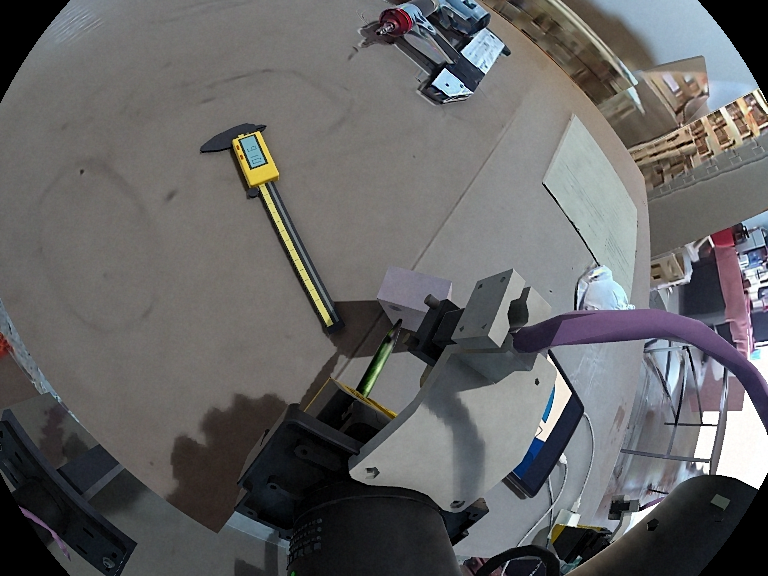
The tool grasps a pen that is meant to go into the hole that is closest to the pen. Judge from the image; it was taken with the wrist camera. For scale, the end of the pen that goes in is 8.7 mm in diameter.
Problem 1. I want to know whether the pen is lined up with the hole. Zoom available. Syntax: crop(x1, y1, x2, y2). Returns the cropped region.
crop(360, 290, 460, 390)
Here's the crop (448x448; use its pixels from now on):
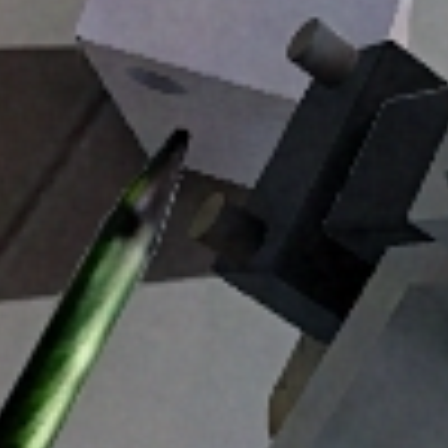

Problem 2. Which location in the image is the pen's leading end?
(185, 127)

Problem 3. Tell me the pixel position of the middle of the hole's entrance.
(155, 81)

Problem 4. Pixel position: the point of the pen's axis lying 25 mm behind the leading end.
(117, 258)

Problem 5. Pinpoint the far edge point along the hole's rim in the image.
(153, 89)

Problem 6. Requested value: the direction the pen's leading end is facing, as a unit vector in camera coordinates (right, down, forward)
[0.45, -0.78, 0.44]

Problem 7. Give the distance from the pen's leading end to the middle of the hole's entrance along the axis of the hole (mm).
6.4

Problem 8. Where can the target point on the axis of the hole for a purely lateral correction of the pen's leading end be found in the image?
(142, 116)

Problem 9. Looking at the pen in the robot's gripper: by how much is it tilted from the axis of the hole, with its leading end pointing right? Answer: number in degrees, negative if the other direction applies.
7.1

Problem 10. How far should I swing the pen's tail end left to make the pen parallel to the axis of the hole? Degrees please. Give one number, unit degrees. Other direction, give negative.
-7.1

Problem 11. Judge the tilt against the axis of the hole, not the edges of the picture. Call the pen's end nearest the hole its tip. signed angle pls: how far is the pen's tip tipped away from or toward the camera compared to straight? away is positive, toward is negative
+9.3°

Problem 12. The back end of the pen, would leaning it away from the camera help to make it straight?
Yes

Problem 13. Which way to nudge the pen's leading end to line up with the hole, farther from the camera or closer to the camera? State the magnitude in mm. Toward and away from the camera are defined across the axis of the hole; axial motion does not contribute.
Can't tell exactly from this view: somewhere between 8.0 mm closer and 5.0 mm farther. A closer look or another angle would help.
